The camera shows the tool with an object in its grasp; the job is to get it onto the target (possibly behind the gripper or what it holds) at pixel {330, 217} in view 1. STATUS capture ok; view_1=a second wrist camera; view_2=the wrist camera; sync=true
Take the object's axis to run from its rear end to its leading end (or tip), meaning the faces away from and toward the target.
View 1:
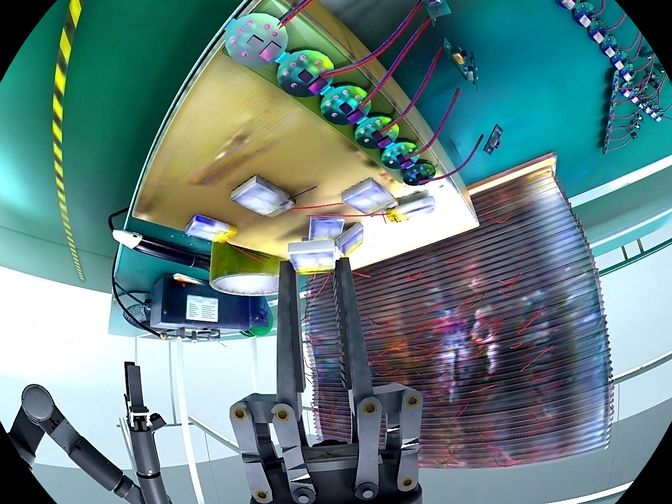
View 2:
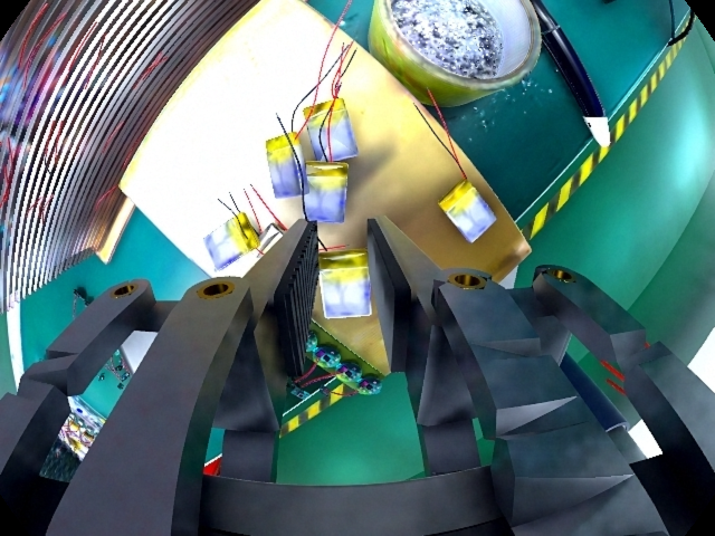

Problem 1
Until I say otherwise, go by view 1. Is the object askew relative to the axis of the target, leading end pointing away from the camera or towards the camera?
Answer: Away
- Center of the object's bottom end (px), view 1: (335, 269)
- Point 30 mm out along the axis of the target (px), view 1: (335, 263)
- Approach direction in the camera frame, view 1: [-0.10, -0.93, 0.36]
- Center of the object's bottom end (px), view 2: (312, 224)
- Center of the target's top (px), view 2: (319, 208)
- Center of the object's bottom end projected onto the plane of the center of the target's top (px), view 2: (319, 209)
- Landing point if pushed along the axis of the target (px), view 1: (330, 216)
